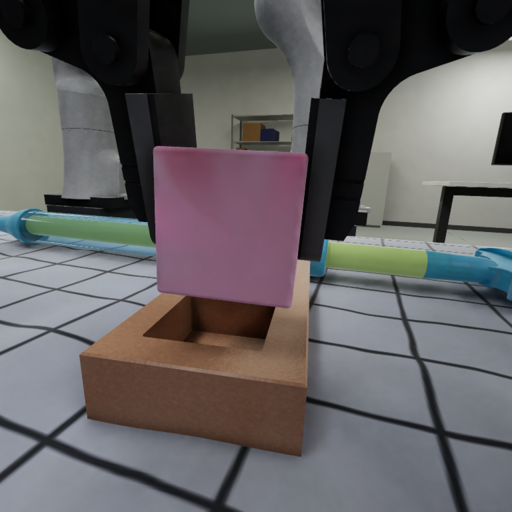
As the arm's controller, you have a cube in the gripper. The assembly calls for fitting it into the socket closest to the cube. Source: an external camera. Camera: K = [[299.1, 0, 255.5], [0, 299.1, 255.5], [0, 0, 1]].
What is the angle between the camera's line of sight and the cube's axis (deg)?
69°
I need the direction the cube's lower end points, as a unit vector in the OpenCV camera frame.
[-0.06, 0.96, 0.28]
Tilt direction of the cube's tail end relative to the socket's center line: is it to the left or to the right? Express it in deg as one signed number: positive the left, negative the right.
-1
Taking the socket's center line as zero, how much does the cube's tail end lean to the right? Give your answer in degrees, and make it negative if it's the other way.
1
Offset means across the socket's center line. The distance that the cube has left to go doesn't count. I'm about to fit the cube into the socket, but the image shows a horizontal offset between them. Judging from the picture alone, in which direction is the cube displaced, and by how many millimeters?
Right, 6 mm.
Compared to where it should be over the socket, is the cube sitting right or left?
right
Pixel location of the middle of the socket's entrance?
(219, 315)
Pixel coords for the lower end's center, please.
(238, 276)
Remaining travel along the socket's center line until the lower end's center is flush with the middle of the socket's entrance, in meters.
0.017 m
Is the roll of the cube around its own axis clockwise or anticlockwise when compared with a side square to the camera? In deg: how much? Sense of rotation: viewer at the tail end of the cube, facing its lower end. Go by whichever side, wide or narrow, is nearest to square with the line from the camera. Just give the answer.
Clockwise, 12°
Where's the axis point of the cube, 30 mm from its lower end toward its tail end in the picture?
(242, 170)
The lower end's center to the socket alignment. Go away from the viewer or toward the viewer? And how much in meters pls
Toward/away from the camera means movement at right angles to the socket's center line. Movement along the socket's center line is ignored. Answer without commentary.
Away, 0.010 m
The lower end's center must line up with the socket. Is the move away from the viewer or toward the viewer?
Away
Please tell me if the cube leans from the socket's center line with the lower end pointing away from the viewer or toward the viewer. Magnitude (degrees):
Away, 2°
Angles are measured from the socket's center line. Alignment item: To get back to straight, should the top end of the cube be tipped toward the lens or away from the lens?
The top end should be tipped 2° away from the lens.
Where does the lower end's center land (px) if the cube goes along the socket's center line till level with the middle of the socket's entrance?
(237, 329)
